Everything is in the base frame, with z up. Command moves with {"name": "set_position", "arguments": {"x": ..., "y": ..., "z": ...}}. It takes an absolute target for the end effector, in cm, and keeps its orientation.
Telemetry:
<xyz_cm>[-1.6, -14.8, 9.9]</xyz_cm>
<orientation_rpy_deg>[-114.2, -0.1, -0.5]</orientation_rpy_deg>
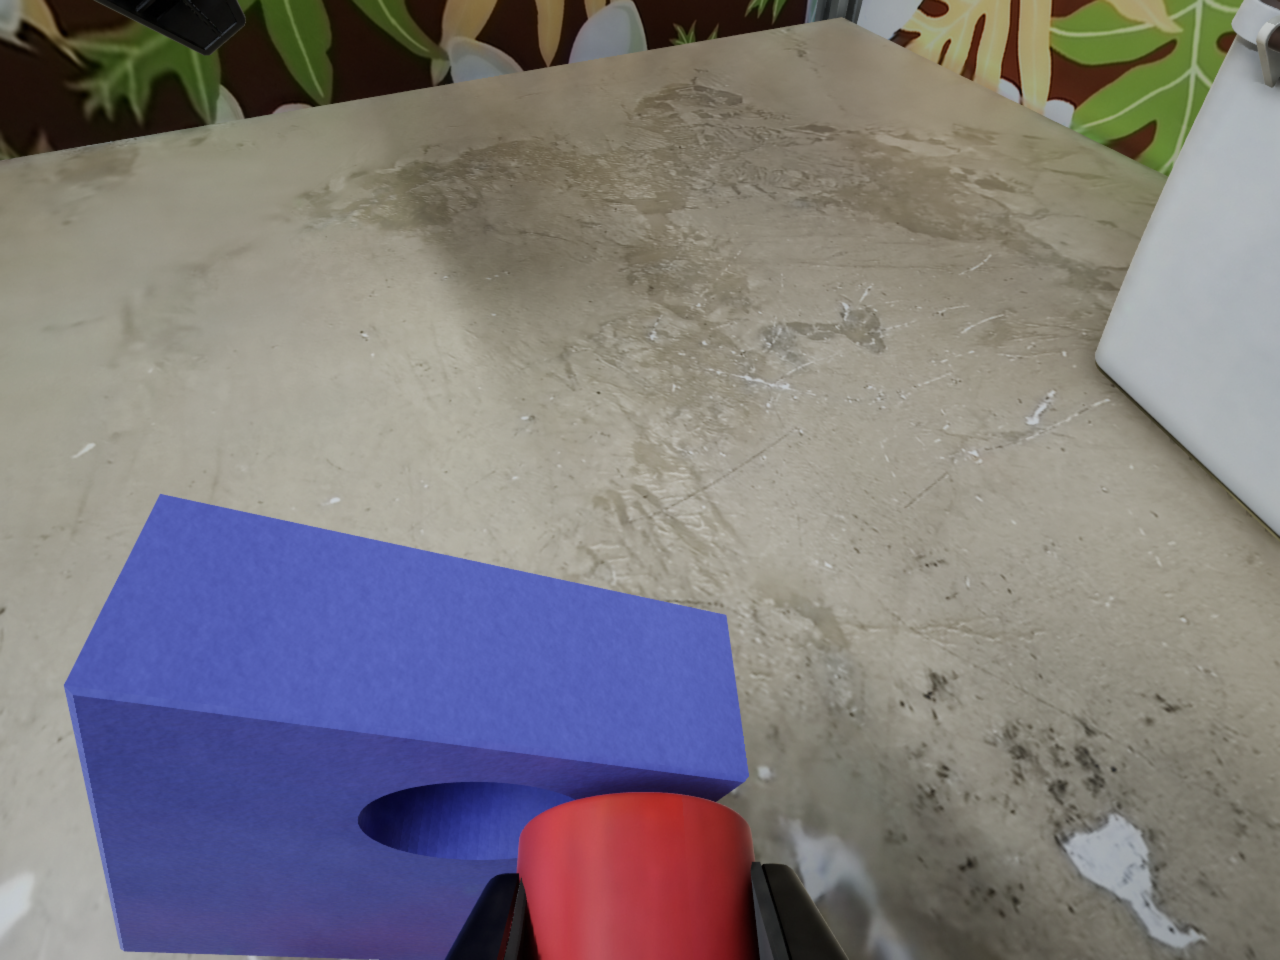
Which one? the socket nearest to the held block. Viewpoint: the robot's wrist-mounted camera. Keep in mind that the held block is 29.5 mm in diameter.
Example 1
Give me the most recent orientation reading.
[-114.2, -0.1, -0.5]
